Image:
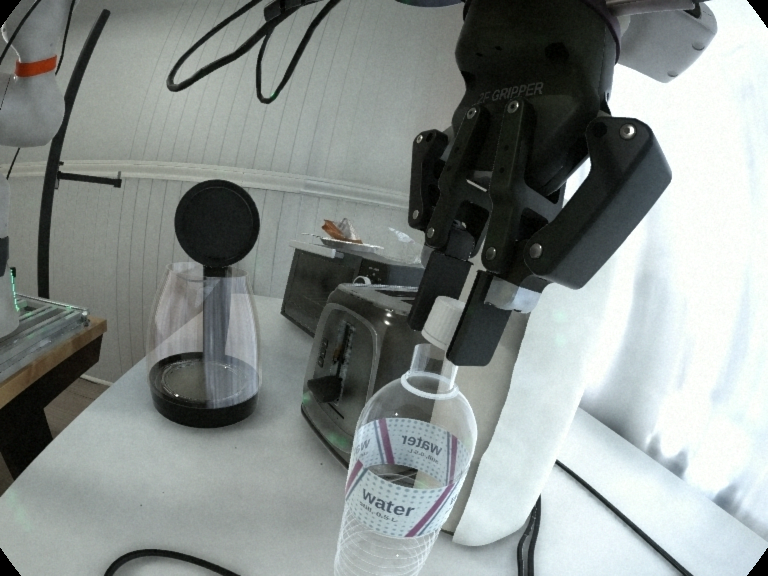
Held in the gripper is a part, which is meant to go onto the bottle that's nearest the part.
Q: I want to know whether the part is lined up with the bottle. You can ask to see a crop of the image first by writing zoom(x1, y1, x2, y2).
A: zoom(400, 280, 520, 400)
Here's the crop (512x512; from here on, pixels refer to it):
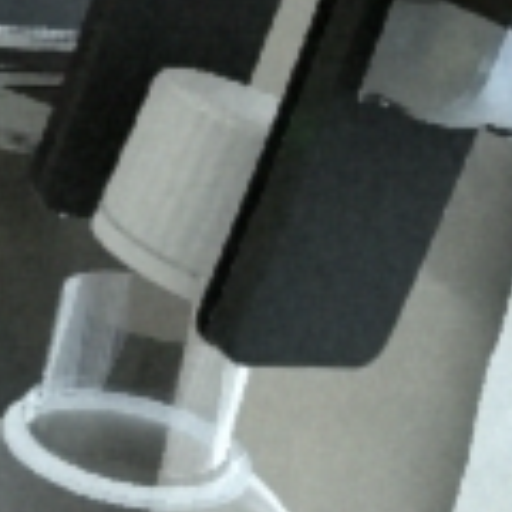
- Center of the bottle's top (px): (162, 305)
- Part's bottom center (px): (210, 270)
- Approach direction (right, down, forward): [-0.17, 0.97, 0.14]
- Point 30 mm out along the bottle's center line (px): (220, 38)
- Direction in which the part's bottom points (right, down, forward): [-0.36, 0.92, 0.17]
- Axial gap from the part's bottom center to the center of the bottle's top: 6 mm
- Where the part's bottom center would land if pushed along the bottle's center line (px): (198, 323)

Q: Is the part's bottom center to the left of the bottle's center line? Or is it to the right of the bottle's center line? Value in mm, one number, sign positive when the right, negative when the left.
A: 4

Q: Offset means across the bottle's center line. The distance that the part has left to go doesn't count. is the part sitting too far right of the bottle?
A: yes

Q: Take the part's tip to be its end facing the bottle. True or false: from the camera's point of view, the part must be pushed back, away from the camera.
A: True

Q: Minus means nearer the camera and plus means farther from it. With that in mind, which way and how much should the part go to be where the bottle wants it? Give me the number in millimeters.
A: +3 mm

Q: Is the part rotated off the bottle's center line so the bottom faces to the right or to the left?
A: Left

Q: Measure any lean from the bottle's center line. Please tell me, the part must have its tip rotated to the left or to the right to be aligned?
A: To the right.
